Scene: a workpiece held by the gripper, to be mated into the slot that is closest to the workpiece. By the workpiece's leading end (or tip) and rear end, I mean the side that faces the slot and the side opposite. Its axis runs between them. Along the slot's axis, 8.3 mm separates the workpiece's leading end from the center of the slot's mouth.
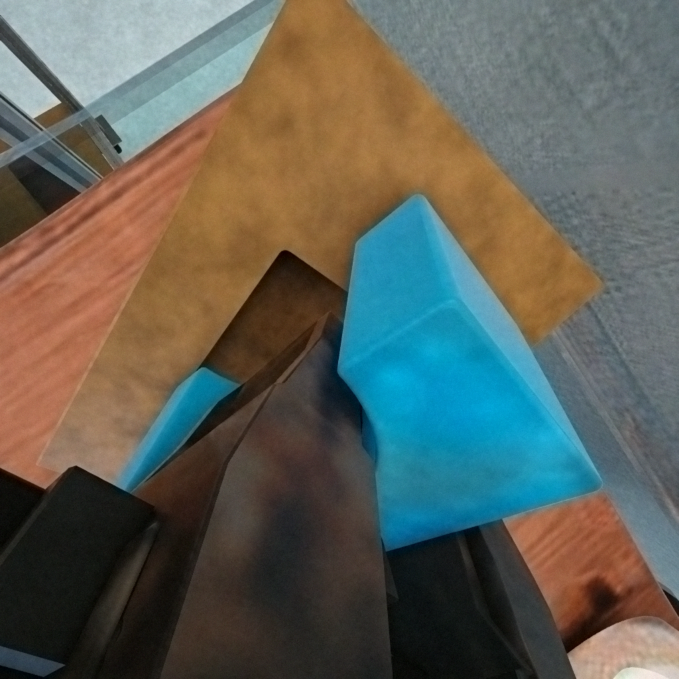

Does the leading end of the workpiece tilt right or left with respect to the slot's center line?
right
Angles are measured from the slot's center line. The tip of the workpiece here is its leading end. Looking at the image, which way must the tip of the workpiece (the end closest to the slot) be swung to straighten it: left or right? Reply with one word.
left
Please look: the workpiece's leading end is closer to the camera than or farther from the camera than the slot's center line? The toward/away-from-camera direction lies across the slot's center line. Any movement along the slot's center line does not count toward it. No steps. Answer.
closer
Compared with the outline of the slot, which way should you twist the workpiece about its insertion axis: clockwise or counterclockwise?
Twist it counterclockwise.
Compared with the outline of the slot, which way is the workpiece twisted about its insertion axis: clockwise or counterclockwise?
It's twisted clockwise.
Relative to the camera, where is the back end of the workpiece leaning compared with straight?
Away from the camera
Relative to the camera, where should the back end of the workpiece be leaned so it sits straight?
Toward the camera
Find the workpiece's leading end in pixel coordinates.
(327, 361)
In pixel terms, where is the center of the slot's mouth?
(263, 397)
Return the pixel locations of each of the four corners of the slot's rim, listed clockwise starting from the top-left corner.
(283, 247), (407, 333), (249, 495), (137, 453)
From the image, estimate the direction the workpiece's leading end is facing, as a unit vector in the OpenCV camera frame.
[0.09, -0.59, 0.80]
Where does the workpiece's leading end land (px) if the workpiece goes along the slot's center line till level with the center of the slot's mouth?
(325, 338)
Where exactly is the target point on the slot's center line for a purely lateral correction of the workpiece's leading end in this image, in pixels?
(259, 423)
